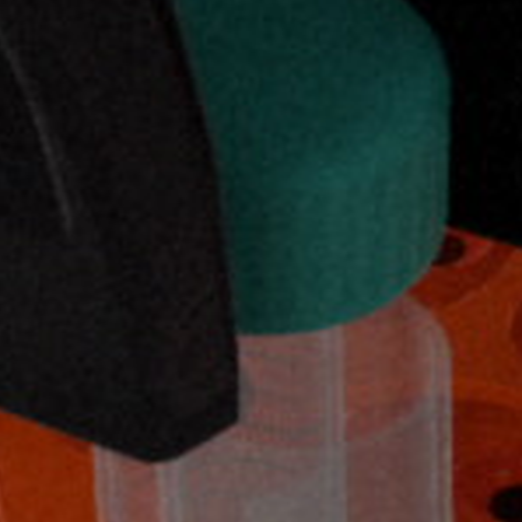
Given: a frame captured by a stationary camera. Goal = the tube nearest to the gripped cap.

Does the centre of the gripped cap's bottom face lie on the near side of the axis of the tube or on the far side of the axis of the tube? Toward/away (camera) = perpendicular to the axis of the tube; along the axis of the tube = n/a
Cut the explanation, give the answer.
far side
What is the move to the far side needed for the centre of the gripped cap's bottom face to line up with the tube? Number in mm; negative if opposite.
-1.4
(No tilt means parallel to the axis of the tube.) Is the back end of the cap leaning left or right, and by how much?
Right, 5°
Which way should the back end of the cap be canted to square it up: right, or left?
It should be canted left.
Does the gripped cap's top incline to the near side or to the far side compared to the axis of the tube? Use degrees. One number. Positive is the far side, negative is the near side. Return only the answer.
-4
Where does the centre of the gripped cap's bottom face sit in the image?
(253, 206)
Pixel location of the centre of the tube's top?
(299, 360)
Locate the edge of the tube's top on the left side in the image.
(148, 366)
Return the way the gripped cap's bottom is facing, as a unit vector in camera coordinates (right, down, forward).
[-0.01, 0.74, 0.68]
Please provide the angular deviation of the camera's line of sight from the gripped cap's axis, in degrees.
48
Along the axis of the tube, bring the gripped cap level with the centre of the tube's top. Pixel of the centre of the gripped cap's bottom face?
(260, 346)
